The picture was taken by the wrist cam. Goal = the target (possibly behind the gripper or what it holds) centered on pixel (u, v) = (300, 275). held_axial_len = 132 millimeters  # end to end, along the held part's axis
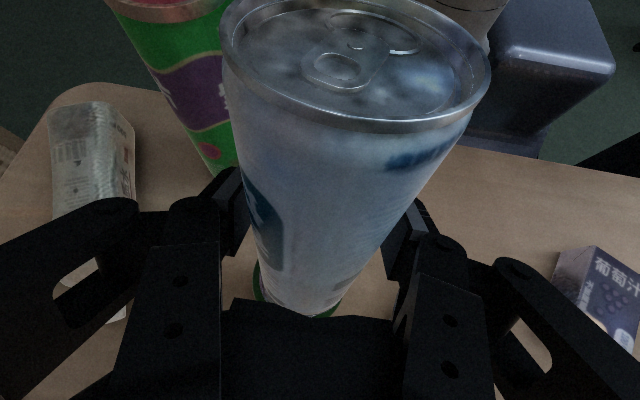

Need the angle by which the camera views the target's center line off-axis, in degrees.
6.6
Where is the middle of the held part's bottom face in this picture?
(306, 269)
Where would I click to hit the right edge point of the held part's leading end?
(349, 270)
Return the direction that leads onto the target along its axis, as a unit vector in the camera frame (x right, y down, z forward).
[-0.09, 0.38, 0.92]
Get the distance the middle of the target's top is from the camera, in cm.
17.9 cm
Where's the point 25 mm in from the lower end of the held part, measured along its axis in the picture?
(310, 253)
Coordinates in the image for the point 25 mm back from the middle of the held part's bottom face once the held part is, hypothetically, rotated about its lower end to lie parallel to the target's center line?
(308, 262)
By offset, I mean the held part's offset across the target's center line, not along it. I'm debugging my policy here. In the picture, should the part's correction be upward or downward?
Downward
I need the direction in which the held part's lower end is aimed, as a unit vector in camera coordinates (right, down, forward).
[-0.12, 0.55, 0.82]
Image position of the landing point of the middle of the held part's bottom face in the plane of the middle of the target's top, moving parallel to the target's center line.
(305, 272)
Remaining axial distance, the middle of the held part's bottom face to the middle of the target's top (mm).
Unclear when looking along the axis: roughly 6 to 25 mm. A side view would settle it.
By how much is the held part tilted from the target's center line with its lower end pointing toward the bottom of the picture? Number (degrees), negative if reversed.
+11.6
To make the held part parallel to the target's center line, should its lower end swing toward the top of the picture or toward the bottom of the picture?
up
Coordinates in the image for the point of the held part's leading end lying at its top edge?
(306, 230)
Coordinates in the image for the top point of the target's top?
(301, 235)
